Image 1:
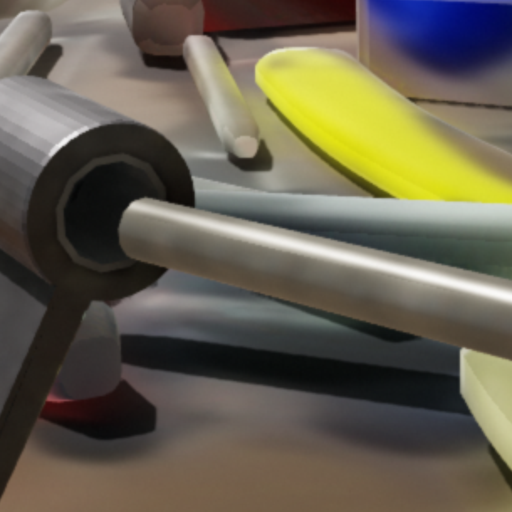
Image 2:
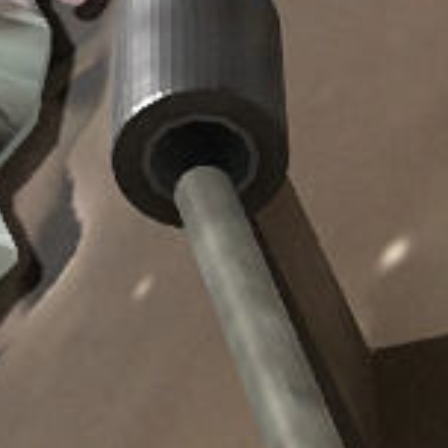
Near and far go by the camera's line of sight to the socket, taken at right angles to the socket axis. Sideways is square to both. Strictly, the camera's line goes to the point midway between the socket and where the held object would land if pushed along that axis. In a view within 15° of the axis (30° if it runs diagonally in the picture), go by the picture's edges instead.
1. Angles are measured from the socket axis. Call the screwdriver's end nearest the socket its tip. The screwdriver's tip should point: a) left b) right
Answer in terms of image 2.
b
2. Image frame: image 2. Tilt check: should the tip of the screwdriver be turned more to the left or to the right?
right
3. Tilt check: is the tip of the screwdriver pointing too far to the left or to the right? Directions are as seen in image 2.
left
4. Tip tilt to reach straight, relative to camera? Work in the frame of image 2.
14° toward the camera.
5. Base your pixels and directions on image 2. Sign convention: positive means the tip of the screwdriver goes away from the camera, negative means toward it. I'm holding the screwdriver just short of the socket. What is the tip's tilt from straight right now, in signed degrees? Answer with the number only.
14
